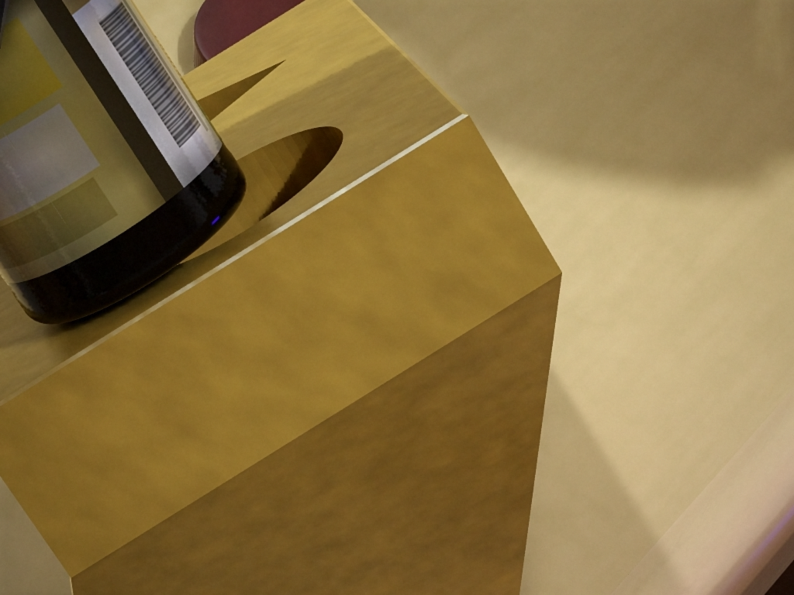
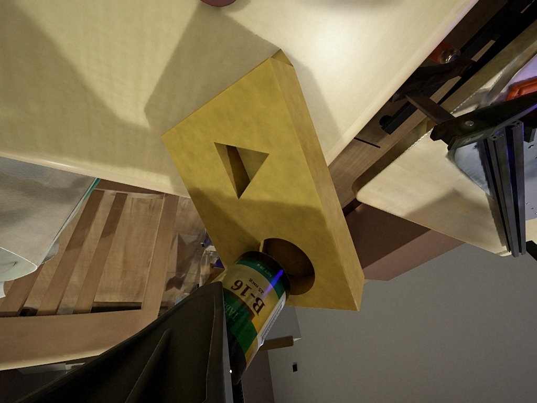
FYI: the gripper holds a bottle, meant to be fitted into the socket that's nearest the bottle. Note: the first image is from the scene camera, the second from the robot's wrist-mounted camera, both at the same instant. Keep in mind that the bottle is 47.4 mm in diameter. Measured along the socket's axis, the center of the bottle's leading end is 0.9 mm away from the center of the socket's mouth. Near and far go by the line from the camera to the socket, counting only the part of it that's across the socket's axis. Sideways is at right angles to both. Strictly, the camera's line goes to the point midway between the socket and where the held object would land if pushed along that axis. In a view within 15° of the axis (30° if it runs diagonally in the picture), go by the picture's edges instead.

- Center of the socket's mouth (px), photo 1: x=231, y=199
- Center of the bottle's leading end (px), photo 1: x=145, y=257
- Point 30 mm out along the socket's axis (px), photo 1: x=146, y=64
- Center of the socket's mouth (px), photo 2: x=282, y=267
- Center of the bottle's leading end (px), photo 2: x=263, y=276
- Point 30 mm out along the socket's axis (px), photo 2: x=261, y=298
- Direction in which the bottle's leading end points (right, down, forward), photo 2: [0.48, -0.33, 0.81]
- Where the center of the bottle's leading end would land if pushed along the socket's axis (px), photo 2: x=264, y=275
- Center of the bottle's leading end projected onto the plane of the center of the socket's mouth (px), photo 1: x=147, y=261
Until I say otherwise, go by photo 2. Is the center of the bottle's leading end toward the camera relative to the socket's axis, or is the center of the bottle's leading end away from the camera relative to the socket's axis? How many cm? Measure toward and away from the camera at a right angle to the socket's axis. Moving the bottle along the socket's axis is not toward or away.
Away, 1.87 cm
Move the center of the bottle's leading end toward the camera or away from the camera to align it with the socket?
Toward
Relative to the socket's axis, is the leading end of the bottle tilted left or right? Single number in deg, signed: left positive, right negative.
-2
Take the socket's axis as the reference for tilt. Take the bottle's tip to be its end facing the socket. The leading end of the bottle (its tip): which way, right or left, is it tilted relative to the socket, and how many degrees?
Right, 2°
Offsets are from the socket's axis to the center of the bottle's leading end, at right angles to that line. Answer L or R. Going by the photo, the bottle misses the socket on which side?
L
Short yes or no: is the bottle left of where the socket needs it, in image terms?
Yes
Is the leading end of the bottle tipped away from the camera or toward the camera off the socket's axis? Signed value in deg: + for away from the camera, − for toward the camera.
1
